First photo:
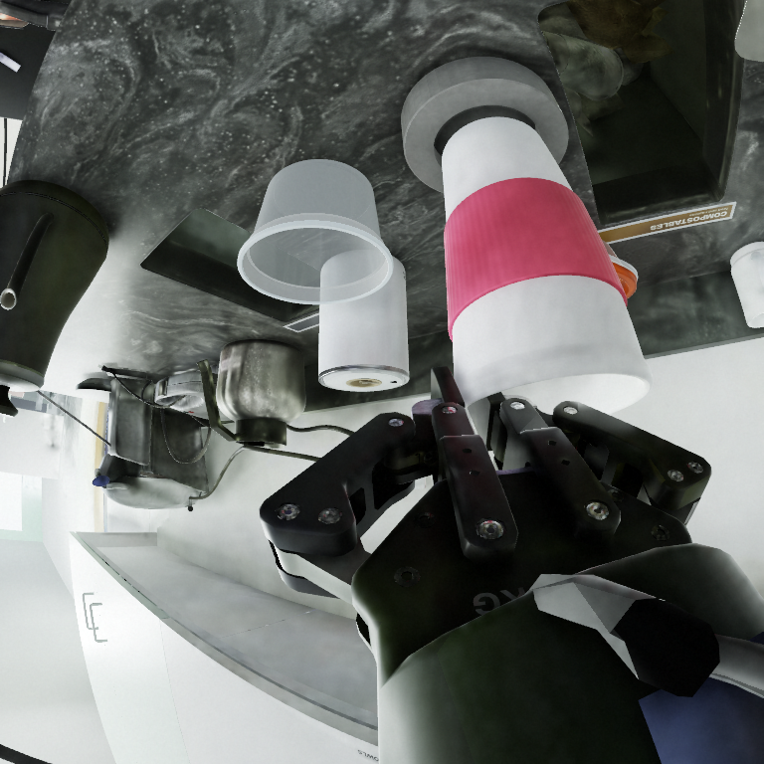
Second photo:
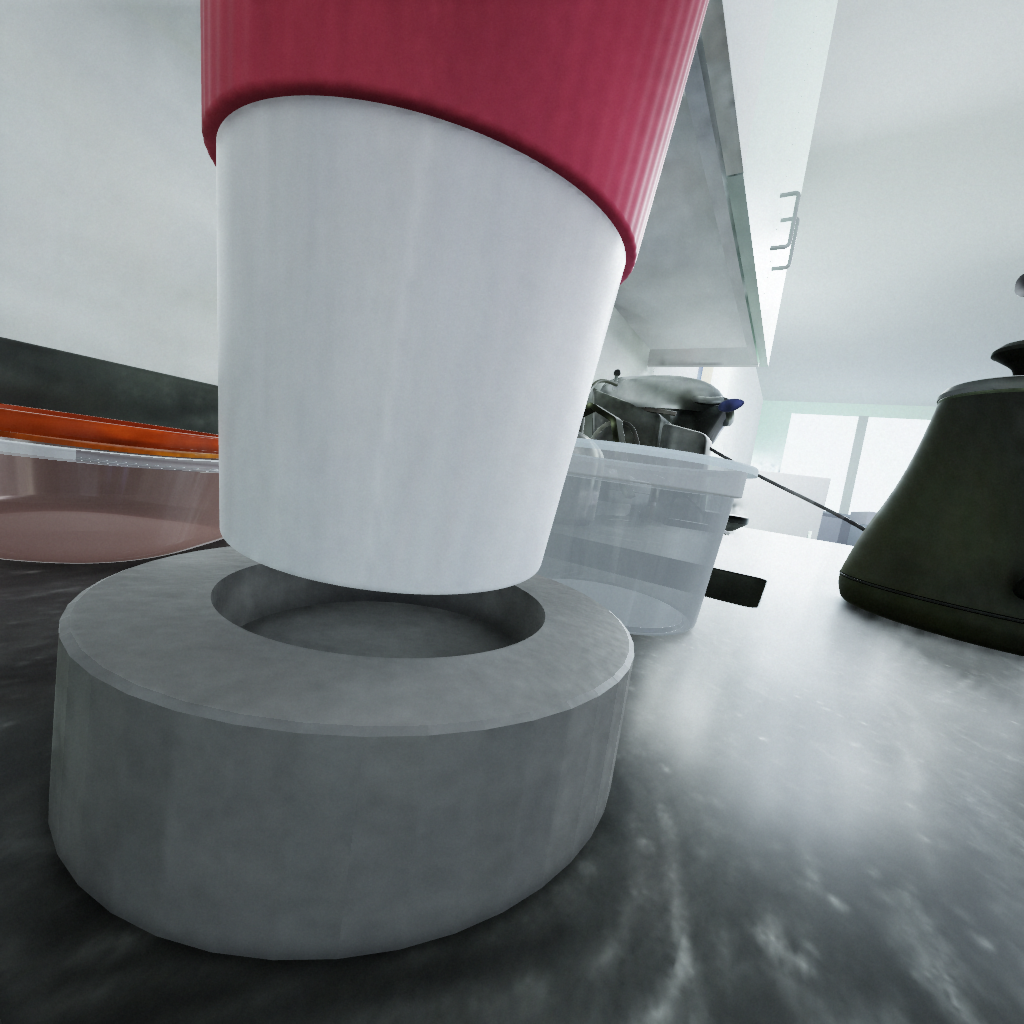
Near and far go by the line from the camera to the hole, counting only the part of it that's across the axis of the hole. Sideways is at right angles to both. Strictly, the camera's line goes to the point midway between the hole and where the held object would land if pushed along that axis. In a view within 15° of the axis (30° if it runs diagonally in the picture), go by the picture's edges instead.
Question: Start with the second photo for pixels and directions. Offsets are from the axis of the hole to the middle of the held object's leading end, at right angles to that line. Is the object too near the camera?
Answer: Yes

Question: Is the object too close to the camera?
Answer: Yes.

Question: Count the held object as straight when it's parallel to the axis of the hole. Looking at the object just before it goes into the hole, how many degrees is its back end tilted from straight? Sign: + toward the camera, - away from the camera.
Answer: +5°

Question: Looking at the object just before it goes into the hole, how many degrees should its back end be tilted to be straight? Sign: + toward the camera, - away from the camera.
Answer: -5°

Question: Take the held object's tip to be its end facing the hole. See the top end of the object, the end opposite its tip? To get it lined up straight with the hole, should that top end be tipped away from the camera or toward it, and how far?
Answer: Away from the camera, 5 degrees.

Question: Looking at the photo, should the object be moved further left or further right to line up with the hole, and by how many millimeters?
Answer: Further right, 1.3 mm
